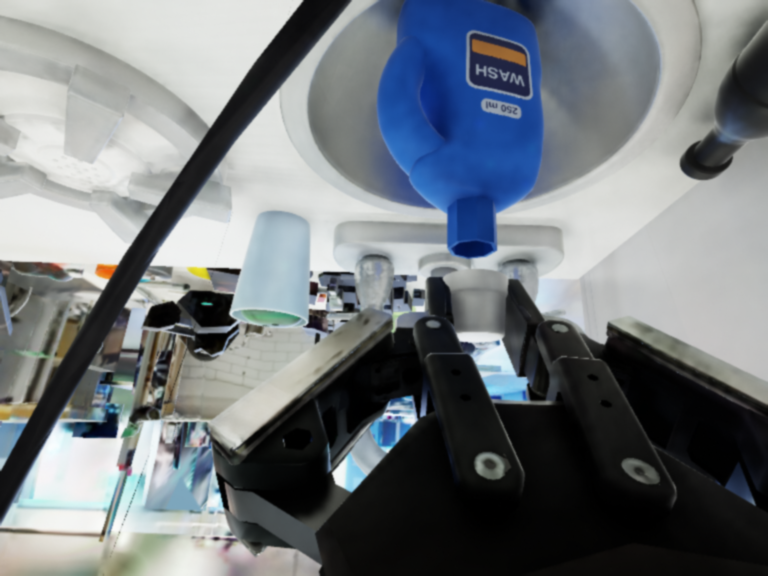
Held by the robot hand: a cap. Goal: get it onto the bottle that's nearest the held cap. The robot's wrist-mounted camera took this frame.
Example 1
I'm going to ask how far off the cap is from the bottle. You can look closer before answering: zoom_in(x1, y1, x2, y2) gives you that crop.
zoom_in(420, 210, 580, 370)
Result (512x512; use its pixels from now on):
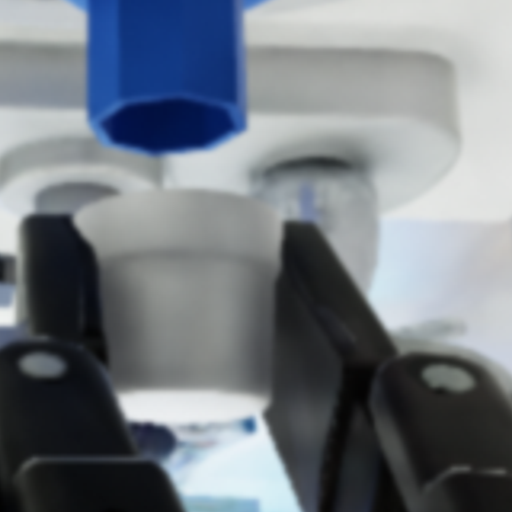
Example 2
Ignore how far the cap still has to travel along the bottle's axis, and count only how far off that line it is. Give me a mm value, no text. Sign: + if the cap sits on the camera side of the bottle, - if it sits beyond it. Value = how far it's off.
1.6
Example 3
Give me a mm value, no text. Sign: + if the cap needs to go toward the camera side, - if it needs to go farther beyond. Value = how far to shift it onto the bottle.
-1.6
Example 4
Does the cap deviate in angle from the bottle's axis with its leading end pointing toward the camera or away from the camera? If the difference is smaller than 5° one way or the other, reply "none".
none
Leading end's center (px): (174,223)
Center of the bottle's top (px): (167,126)
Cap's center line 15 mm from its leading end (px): (176,342)
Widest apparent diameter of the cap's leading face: 212 px
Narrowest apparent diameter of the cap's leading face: 68 px
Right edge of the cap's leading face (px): (281,221)
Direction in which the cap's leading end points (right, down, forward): [0.05, -0.95, 0.31]
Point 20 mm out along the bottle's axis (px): (170,276)
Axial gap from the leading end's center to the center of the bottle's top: 13.6 mm
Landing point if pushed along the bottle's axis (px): (171,121)
